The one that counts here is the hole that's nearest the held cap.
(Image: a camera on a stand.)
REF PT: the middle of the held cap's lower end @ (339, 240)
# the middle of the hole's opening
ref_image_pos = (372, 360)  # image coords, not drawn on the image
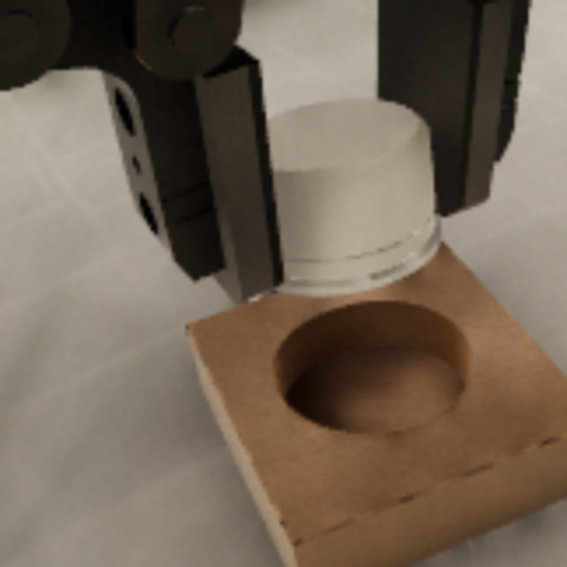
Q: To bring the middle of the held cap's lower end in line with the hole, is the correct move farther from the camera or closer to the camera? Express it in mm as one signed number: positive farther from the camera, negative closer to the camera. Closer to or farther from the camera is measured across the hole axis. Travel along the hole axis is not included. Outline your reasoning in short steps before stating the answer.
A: Lower end at (339, 240), hole at (372, 360)
Gap along the axis ≈ 23.9 mm
Pushed straight in, it lands at (350, 352)
Its miss has a component of 10.4 px farther from the camera
Scale that way ≈ 3.88 px/mm
Offset = 10.4 / 3.88 = 2.7 mm
=> -2.7
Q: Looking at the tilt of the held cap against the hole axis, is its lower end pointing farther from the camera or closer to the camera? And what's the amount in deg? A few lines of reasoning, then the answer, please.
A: If it were straight, the held cap would be seen about 55° from end-on
It's seen about 60° from end-on
Its back end leans 60 - 55 = 5° farther from the camera, so its lower end points closer to the camera
=> Closer, 5 degrees
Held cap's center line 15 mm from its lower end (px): (327, 154)
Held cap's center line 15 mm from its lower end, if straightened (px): (331, 157)
